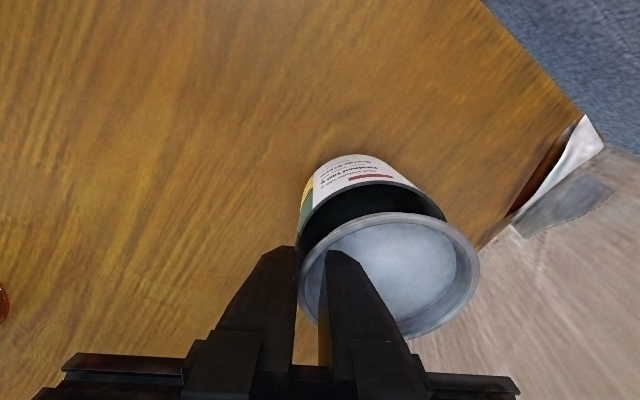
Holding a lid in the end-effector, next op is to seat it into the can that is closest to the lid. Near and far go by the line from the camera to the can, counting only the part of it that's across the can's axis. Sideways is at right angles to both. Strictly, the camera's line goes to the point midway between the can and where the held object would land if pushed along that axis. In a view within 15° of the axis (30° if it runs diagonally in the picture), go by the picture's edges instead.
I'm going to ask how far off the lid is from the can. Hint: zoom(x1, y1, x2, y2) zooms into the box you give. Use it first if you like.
zoom(260, 120, 510, 370)
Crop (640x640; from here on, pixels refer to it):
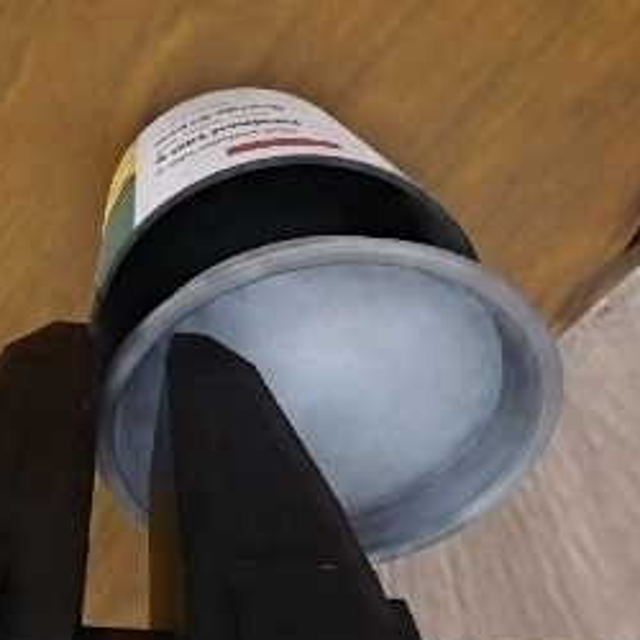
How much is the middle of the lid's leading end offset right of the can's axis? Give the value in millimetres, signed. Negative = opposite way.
0
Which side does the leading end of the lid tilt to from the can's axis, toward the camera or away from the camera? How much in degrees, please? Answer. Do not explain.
toward, 7°
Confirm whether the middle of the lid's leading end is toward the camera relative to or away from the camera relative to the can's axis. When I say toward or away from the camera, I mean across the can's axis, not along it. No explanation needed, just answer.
away
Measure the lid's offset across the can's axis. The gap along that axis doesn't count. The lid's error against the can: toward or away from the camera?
Away
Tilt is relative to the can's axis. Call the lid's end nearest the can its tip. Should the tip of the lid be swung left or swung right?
It should be swung left.
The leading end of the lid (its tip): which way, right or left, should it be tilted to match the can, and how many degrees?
Left, 3°
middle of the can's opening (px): [287, 345]
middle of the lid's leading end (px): [309, 395]
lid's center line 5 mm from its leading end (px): [317, 420]
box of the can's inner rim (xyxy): [97, 164, 479, 491]
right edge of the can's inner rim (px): [476, 279]
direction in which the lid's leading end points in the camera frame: [-0.02, -0.48, 0.88]
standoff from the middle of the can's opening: 6 mm
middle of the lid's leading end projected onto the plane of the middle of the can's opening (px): [299, 370]
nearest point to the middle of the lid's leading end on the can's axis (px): [296, 369]
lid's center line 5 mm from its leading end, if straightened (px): [318, 417]
